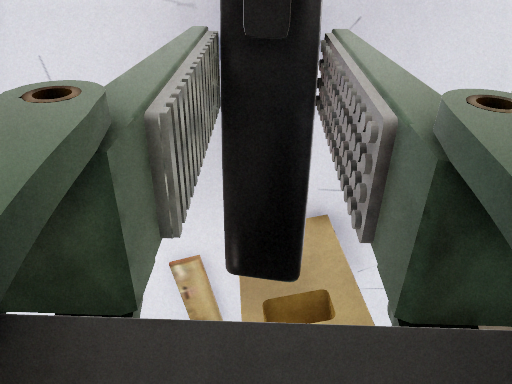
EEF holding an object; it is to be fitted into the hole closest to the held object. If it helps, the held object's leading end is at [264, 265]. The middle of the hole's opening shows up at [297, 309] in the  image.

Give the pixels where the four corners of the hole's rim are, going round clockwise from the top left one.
[261, 300], [327, 288], [337, 318], [265, 332]
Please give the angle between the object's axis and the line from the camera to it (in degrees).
48 deg
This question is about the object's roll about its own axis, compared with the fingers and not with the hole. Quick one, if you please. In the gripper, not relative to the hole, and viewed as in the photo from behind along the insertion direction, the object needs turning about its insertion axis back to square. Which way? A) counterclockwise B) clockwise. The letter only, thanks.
A
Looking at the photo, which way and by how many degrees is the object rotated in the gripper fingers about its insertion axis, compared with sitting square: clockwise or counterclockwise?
clockwise, 9°
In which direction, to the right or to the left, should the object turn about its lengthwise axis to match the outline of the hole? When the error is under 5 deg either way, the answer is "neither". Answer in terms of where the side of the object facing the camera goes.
right
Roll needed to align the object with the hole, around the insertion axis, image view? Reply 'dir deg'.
ccw 15
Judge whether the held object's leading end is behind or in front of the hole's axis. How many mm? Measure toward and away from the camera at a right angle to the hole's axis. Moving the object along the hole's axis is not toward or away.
behind, 1.6 mm
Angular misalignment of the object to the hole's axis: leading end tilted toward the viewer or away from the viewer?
away
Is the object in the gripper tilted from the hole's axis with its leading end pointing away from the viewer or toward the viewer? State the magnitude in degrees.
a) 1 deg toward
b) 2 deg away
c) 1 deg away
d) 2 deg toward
b
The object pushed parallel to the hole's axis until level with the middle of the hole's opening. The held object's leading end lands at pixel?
[274, 310]
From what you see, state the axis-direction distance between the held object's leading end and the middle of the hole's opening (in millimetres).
25.4 mm
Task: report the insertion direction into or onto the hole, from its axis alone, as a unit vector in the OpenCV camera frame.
[0.18, 0.85, 0.49]
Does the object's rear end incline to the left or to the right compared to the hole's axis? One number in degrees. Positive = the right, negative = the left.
11
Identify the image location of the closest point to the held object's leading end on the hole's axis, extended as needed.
[289, 263]
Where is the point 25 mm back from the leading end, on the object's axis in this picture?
[265, 213]
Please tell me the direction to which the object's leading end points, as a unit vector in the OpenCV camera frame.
[-0.01, 0.85, 0.52]
